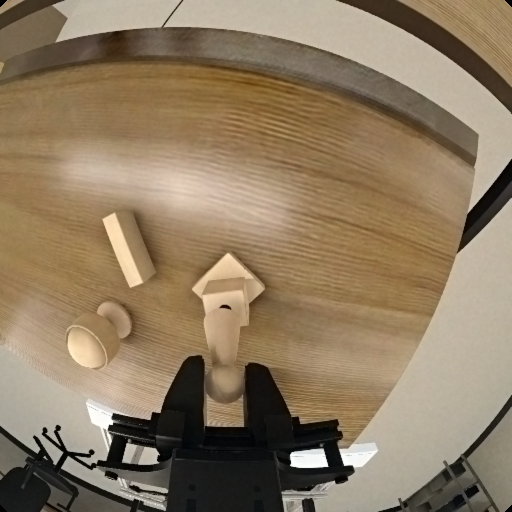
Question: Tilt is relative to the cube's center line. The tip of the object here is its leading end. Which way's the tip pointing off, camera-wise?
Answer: Toward the camera.

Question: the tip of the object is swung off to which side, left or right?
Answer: left

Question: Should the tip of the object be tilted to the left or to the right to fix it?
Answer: The tip should be tilted to the right.
